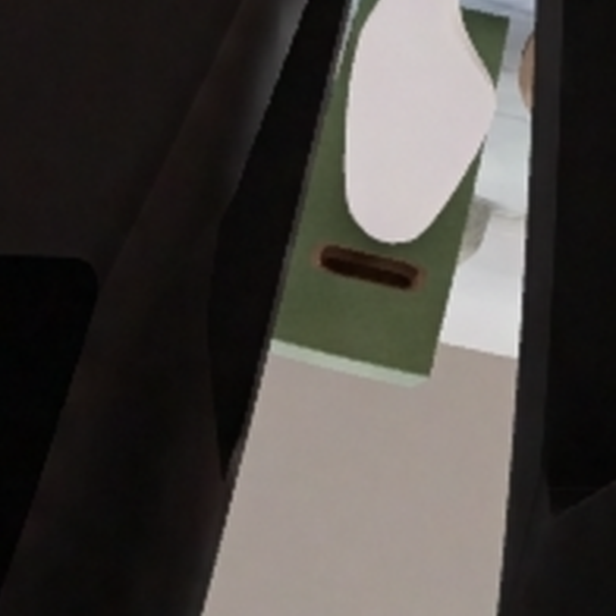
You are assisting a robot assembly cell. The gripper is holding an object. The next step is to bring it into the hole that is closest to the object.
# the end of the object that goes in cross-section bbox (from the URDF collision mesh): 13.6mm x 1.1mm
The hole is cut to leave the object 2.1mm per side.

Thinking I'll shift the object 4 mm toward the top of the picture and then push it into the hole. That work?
Not yet. That move goes the wrong way. Swing the object's rear end 7° toward the bottom of the picture, pivoting on its leading end. Twist it 12° anticlockwise, as seen from its rear end. Move the object 4 mm toward the bottom of the picture. Then slide it straight in.
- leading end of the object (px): (378, 236)
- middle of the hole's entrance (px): (368, 267)
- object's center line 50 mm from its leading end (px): (410, 127)
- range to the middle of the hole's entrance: 20.5 cm
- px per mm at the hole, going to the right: 5.6
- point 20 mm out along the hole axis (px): (377, 248)
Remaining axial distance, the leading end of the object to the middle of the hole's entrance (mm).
Hard to tell when looking along the axis: about 3 to 24 mm. A side view would settle it.
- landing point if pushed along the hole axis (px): (374, 246)
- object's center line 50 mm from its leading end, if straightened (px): (407, 165)
